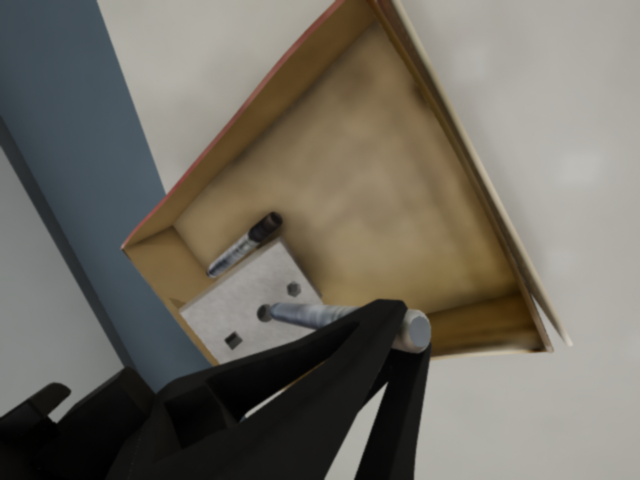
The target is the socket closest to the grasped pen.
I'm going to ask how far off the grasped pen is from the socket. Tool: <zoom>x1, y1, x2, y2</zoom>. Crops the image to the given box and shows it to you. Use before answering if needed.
<zoom>210, 260, 310, 360</zoom>
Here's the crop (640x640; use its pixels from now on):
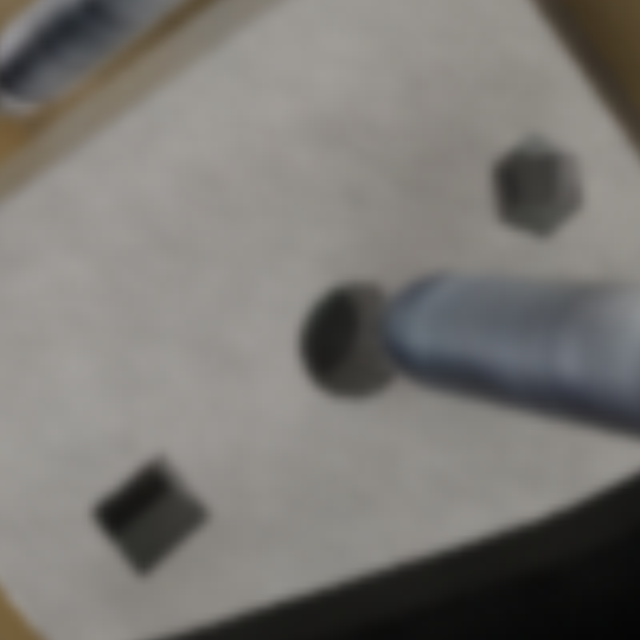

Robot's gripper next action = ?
Move the grasped pen 0.0029 m toward the bottom of the picture and 0.0020 m toward the viewer. Then push it straight in.

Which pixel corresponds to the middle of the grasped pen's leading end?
[398, 325]

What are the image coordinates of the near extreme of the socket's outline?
[302, 326]

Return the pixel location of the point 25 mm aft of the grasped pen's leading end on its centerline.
[469, 335]

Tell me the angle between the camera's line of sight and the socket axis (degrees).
17°

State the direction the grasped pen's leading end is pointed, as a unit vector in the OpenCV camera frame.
[-0.46, 0.17, 0.87]

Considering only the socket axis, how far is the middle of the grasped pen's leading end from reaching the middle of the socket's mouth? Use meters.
Unclear from this far: about 0.0000 to 0.0140 m. A closer look would settle it.

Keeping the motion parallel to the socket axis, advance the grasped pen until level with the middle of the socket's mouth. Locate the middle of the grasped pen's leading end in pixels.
[378, 320]

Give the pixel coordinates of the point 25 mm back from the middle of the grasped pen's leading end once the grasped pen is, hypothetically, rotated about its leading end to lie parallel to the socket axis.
[468, 341]

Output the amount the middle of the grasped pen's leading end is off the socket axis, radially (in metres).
0.0035 m
